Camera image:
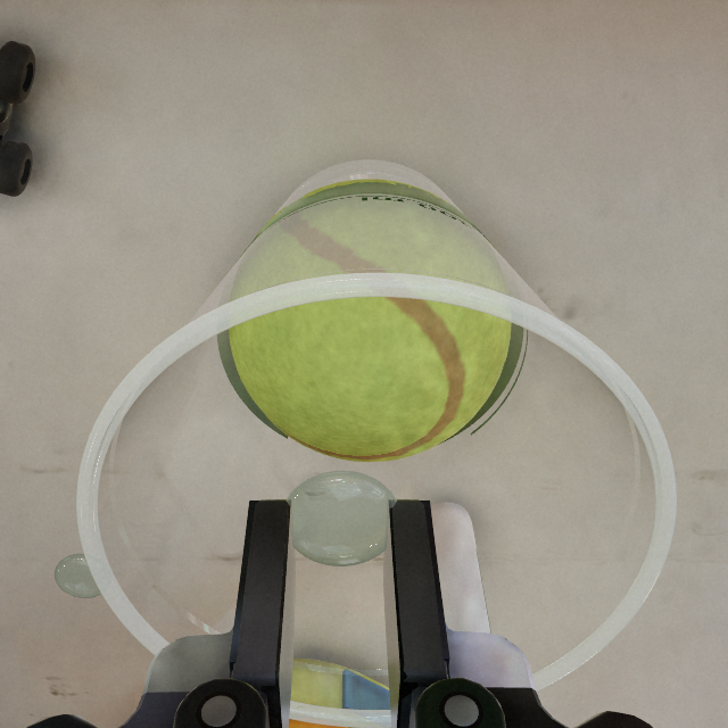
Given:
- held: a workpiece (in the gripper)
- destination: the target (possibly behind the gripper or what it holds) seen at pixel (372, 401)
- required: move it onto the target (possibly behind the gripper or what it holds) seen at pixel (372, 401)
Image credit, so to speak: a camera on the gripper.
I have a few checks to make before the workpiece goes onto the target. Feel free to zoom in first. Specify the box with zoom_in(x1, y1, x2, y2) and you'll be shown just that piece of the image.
zoom_in(160, 340, 440, 620)
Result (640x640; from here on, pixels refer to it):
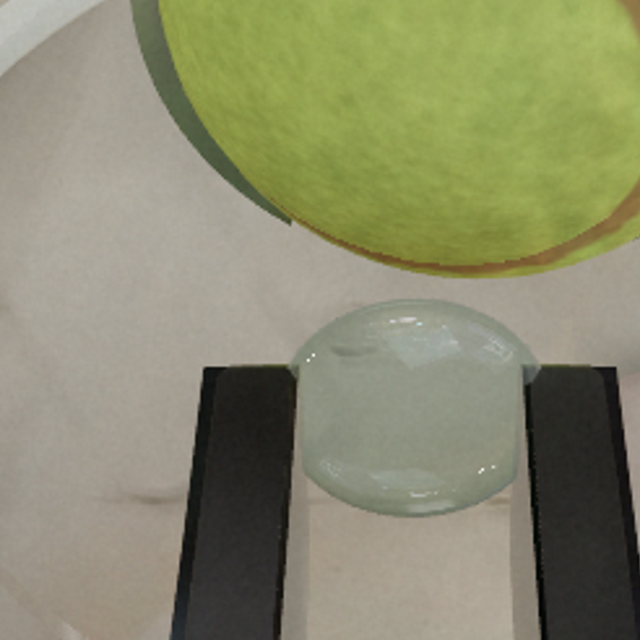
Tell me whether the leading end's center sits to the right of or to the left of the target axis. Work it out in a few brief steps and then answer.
Leading end at (413, 382), target at (484, 140)
Gap along the axis ≈ 25.4 mm
Pushed straight on, it lands at (417, 189)
Its miss has a component of 68.3 px to the left
Scale that way ≈ 11.35 px/mm
Offset = 68.3 / 11.35 = 6.0 mm
=> Left
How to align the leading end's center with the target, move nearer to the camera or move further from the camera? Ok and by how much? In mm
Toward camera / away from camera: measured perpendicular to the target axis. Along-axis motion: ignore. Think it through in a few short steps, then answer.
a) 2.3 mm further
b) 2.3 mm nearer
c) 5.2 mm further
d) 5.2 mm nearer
Leading end at (413, 382), target at (484, 140)
Gap along the axis ≈ 25.4 mm
Pushed straight on, it lands at (417, 189)
Its miss has a component of 47.8 px further from the camera
Scale that way ≈ 9.24 px/mm
Offset = 47.8 / 9.24 = 5.2 mm
=> d
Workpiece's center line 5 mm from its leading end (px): (414, 428)
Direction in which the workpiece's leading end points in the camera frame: [-0.02, -0.56, 0.83]
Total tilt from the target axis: 2°
